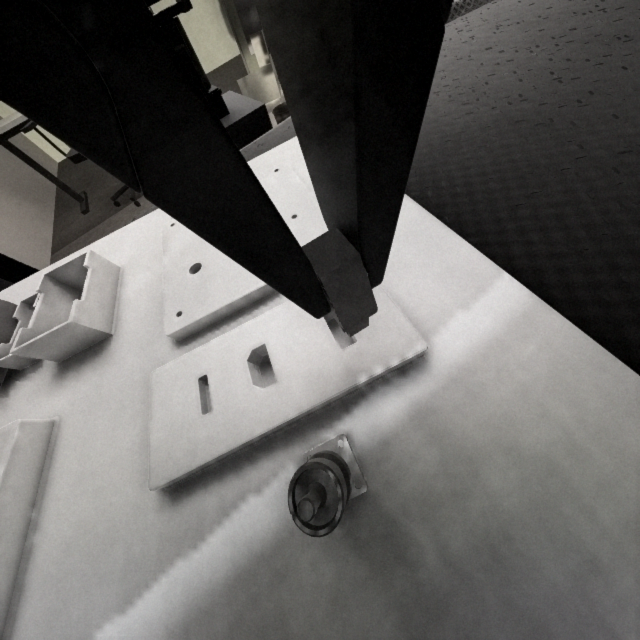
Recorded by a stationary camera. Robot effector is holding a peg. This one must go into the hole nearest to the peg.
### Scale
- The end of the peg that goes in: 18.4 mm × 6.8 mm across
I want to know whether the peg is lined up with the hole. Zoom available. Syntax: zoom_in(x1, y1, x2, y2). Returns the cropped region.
zoom_in(230, 220, 440, 430)
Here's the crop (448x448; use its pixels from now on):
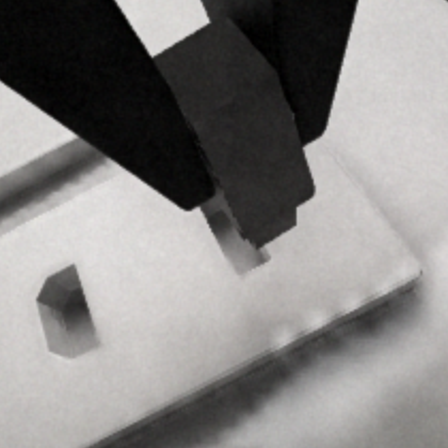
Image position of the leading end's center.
[241, 190]
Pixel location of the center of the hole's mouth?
[231, 227]
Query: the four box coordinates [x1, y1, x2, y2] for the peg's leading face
[191, 136, 297, 251]
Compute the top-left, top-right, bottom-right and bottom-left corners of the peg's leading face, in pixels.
[191, 159], [228, 136], [297, 225], [255, 251]
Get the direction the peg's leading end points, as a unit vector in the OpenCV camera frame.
[0.22, 0.41, 0.89]
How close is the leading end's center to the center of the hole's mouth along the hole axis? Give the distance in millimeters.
22 mm
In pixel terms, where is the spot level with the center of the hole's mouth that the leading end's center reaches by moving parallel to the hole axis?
[255, 243]
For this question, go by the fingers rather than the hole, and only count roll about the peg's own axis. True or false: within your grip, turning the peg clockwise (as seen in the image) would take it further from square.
False
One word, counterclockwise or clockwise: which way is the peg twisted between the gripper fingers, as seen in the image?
counterclockwise
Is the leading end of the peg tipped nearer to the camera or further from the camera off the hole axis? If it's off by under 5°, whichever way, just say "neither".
neither
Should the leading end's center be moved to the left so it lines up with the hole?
Yes
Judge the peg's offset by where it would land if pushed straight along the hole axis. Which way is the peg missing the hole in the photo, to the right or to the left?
It's missing it to the right.
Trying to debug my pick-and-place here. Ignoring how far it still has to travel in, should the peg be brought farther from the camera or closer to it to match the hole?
Farther
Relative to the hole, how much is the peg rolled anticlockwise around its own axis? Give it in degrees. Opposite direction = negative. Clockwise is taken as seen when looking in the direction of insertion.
5
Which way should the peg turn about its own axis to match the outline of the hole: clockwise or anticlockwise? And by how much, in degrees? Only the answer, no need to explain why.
Clockwise, 5°
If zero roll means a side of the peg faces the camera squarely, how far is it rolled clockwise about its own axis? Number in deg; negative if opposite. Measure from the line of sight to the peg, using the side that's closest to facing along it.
-19
